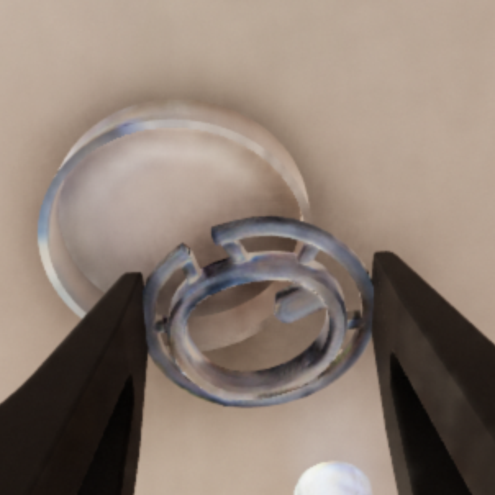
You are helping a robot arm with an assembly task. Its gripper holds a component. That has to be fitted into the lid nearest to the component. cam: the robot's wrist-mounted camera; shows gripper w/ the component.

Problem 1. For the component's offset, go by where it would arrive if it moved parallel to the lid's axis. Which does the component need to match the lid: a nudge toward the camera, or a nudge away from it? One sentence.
It needs a nudge toward the camera.
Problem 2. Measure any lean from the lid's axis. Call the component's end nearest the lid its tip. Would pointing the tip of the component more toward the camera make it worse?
Yes
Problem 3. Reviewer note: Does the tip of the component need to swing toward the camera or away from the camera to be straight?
The tip needs to swing 4° away from the camera.
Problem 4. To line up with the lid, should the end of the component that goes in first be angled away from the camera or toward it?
away
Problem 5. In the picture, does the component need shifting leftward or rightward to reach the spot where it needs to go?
It needs shifting leftward.
